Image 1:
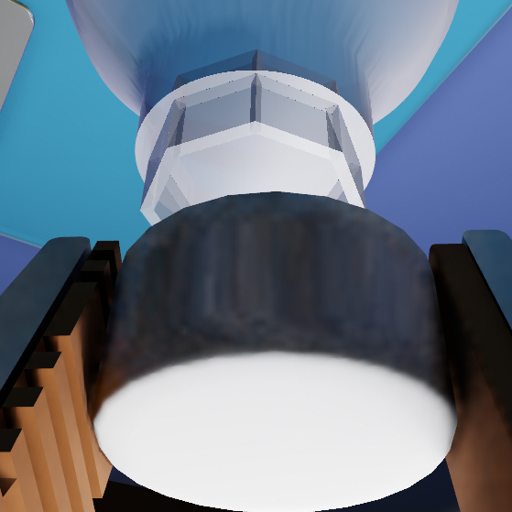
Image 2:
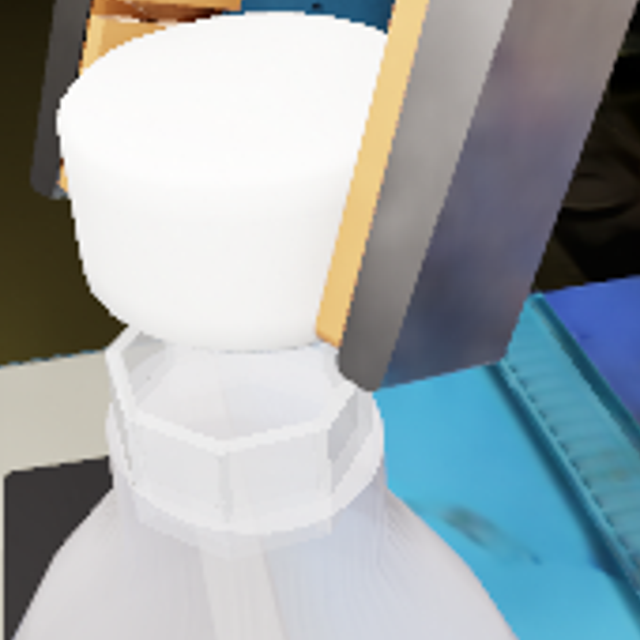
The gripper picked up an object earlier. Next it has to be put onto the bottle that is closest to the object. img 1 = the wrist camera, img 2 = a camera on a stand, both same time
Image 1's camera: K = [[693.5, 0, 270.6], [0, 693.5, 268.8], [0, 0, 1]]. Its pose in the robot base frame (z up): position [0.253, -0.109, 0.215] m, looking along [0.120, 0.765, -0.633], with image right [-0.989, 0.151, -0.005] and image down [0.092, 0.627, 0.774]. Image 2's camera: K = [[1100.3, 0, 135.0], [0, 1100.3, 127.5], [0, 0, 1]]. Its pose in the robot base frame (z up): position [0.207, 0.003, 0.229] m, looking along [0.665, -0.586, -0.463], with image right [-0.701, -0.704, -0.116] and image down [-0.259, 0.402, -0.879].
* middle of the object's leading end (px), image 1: [275, 295]
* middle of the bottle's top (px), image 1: [254, 213]
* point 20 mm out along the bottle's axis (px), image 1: [250, 372]
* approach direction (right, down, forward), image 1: [0.00, -0.77, 0.63]
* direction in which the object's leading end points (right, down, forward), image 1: [0.01, -0.78, 0.63]
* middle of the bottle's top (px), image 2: [235, 356]
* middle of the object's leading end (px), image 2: [256, 248]
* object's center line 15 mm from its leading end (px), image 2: [242, 93]
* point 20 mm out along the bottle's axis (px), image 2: [218, 170]
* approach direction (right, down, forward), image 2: [0.12, 0.88, 0.46]
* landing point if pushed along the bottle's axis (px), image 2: [265, 360]
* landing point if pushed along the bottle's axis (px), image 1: [275, 203]
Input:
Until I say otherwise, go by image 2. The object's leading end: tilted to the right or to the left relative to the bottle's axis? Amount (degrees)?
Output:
right, 1°
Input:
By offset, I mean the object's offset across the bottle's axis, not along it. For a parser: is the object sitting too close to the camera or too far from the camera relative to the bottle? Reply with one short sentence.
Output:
It is too close to the camera.
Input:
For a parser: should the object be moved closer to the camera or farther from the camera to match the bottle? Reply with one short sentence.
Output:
It should be moved farther from the camera.
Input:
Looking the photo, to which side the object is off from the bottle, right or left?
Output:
Right
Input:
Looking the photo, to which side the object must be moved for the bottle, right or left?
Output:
Left
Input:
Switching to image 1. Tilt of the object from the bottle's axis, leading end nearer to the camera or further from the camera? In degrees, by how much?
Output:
nearer, 1°
